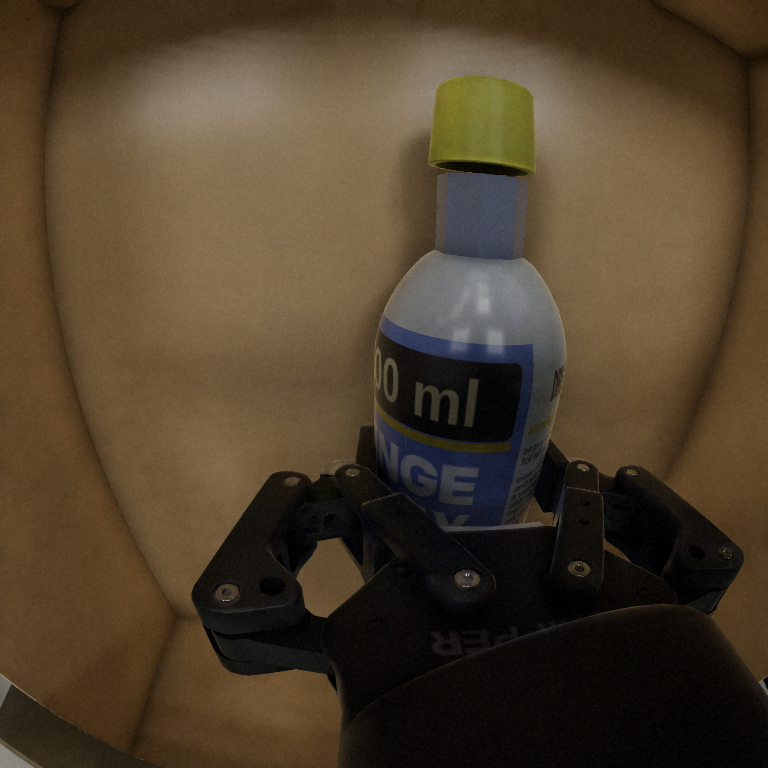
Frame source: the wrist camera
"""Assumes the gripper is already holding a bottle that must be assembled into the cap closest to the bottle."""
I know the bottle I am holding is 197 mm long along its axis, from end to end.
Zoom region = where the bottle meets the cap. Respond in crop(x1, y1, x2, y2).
crop(340, 110, 650, 420)
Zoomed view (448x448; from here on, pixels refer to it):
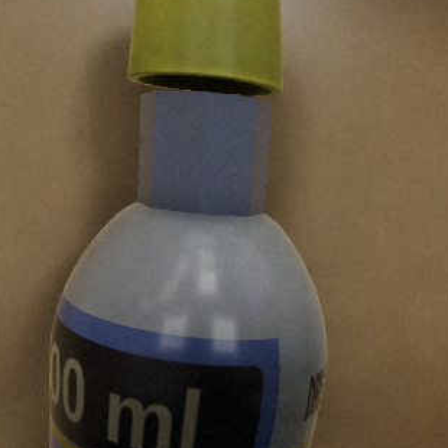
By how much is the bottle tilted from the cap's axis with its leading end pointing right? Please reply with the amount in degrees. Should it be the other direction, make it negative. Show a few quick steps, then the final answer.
Leading end at [206, 98]
50 mm back along its center line: [191, 316]
If it were straight, that would be at [186, 316]
The difference has a component of 5.2 px right
At about 4.28 px/mm, that's 5.2 / 4.28 = 1.2 mm
Its rear end leans asin(1.2 / 50) = 1° that way, so its leading end points left
=> -1
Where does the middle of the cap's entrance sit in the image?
[204, 85]
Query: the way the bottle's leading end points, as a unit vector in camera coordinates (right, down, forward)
[0.01, -0.90, -0.43]
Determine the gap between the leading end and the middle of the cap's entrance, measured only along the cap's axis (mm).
3.1 mm
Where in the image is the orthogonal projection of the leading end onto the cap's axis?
[203, 98]
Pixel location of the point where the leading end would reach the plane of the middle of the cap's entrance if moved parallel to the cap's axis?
[206, 84]
